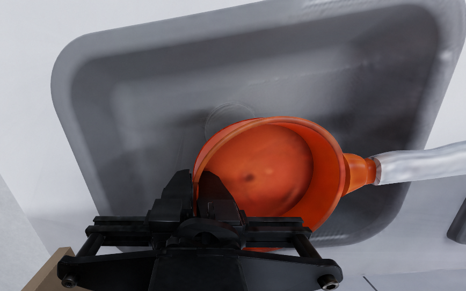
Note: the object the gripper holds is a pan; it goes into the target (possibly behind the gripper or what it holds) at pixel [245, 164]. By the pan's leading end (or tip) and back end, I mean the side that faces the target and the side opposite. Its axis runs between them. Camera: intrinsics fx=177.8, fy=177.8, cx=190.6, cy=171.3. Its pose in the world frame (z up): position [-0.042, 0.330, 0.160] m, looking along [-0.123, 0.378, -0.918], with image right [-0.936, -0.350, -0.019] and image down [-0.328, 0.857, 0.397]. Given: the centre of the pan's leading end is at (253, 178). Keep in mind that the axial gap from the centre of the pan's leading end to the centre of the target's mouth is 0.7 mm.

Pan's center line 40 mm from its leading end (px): (276, 211)
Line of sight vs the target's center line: 26°
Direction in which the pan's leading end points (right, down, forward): [0.01, -0.40, 0.92]
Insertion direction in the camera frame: [0.02, -0.40, 0.92]
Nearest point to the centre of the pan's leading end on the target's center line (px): (245, 165)
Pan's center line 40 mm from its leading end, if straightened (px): (276, 211)
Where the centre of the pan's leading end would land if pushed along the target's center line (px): (252, 178)
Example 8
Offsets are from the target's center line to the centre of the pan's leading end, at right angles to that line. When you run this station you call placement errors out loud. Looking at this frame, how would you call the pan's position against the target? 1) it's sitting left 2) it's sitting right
2
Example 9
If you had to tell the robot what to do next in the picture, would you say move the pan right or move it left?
I'd say move it left.
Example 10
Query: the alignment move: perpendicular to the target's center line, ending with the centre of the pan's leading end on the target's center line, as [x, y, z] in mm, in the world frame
[9.9, -7.4, 0.0]
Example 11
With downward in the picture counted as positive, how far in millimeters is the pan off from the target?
+10 mm
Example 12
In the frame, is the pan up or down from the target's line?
It's down from the line in the frame.
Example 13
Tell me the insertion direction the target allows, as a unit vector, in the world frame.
[0.00, 0.00, -1.00]
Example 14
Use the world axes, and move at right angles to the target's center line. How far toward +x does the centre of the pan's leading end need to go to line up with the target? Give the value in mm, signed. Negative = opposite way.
10
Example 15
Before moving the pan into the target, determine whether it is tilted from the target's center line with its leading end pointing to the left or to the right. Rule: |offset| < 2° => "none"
none
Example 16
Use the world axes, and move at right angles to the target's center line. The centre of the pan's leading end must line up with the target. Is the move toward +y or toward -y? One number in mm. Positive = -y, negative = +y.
7
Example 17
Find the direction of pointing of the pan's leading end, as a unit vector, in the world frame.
[0.00, 0.00, -1.00]
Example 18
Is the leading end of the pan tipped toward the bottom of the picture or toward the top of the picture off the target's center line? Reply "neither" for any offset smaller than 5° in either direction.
neither
